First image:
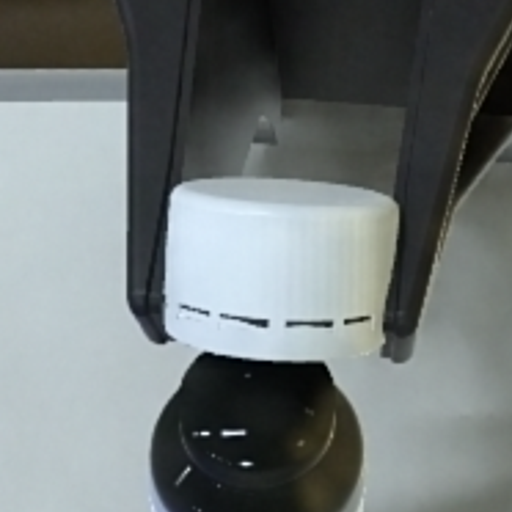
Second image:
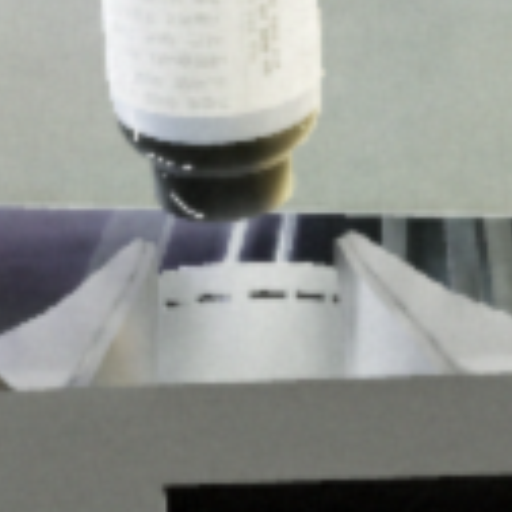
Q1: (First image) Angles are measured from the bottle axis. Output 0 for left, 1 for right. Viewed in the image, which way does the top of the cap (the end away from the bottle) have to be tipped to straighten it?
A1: 0
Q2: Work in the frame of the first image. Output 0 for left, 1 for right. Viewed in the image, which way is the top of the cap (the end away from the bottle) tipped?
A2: 1
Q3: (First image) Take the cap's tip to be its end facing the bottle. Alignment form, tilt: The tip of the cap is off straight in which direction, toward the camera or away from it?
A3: The tip is off straight by 37° toward the camera.
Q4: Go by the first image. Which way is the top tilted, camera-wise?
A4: Away from the camera.
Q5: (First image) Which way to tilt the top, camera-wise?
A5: Toward the camera.
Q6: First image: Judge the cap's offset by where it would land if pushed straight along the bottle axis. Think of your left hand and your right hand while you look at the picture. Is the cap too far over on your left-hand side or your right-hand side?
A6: It's too far over on the right-hand side.
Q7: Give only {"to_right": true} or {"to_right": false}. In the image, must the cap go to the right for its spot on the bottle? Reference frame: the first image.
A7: {"to_right": false}
